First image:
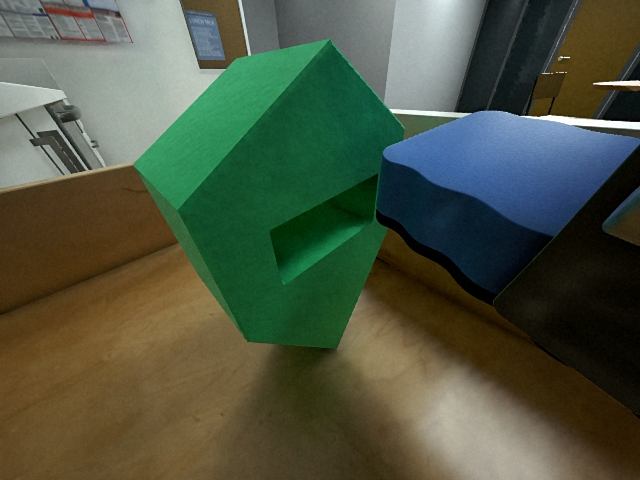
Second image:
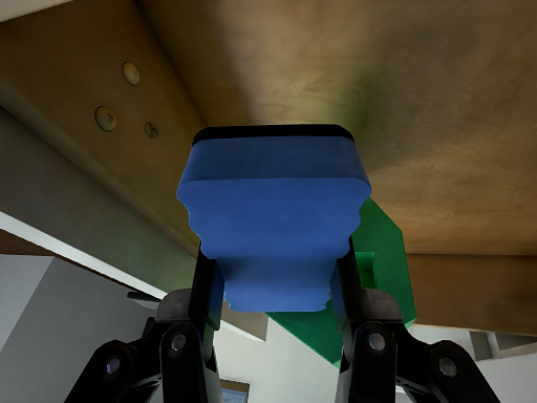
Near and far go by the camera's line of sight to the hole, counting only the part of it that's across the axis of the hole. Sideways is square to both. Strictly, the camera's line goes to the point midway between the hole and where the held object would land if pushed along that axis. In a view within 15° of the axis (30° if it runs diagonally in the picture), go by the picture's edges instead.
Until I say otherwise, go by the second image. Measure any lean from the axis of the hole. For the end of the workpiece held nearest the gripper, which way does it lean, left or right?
right

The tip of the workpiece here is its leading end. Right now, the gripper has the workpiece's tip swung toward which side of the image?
Left

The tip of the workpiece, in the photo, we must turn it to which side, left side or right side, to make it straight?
right

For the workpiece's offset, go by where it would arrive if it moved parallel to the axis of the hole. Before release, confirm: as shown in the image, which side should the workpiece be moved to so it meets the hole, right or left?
Right

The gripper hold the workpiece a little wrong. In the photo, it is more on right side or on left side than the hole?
Left side

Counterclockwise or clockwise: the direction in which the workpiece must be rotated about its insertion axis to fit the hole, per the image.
clockwise

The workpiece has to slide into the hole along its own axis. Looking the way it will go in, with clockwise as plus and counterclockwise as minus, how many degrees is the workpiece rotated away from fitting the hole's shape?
-6°

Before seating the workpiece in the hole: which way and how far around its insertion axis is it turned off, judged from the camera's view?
counterclockwise 6°

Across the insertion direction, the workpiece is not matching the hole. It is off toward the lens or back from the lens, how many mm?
Toward the lens, 1.8 mm.

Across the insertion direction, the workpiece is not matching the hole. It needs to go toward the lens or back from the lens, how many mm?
Back from the lens, 1.8 mm.
